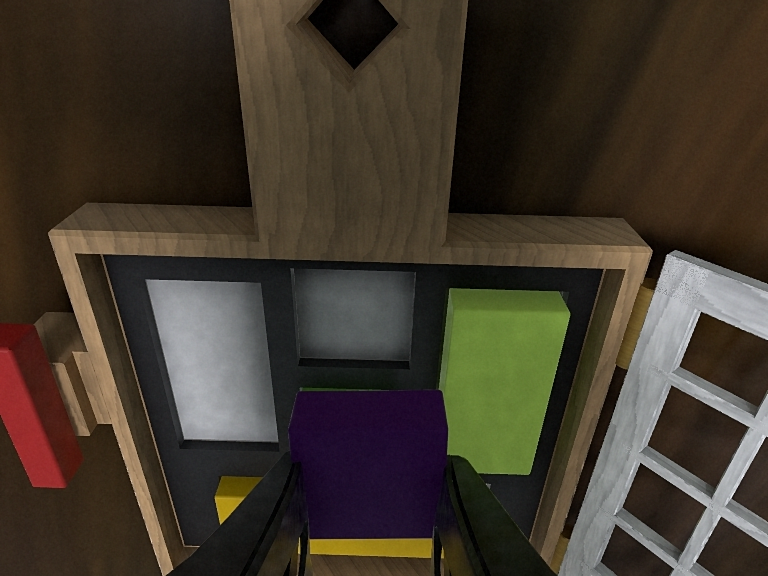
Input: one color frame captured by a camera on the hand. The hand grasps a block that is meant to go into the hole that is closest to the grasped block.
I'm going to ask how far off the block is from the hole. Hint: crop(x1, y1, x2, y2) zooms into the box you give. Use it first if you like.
crop(210, 200, 550, 540)
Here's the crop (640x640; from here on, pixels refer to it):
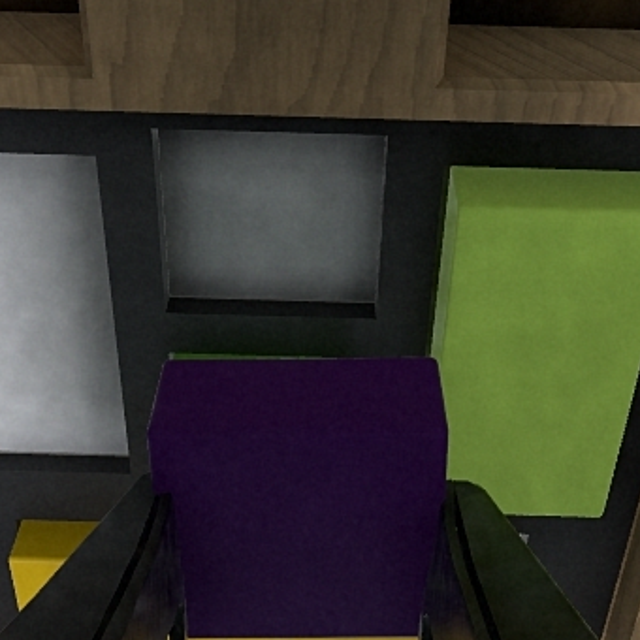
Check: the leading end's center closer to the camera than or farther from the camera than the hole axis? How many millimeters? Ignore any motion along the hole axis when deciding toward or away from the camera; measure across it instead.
farther, 4.5 mm
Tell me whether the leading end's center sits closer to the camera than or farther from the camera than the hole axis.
farther
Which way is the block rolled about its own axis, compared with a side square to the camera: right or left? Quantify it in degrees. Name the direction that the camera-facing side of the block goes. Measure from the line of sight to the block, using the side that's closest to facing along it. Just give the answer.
left, 3 degrees
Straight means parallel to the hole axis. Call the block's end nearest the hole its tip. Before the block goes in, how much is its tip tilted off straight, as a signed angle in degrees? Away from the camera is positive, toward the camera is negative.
+5°
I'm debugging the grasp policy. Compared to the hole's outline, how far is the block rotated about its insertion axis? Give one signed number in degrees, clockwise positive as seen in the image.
-2°
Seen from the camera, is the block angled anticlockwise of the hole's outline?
Yes
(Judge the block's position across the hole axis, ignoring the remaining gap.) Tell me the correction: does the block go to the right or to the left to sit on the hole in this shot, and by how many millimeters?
To the left, 6.0 millimeters
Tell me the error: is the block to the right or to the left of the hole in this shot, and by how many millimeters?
To the right, 6.0 millimeters
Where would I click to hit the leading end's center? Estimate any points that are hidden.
x=303, y=460
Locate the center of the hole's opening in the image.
x=270, y=229
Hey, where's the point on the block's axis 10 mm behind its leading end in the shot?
x=301, y=534
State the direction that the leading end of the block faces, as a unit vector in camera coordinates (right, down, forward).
[0.00, -0.44, 0.90]
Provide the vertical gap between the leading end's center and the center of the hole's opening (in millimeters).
35.2 mm
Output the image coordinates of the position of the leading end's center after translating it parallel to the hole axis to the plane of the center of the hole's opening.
x=312, y=259
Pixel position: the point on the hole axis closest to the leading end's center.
x=248, y=425
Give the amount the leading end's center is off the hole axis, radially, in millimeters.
7.5 mm
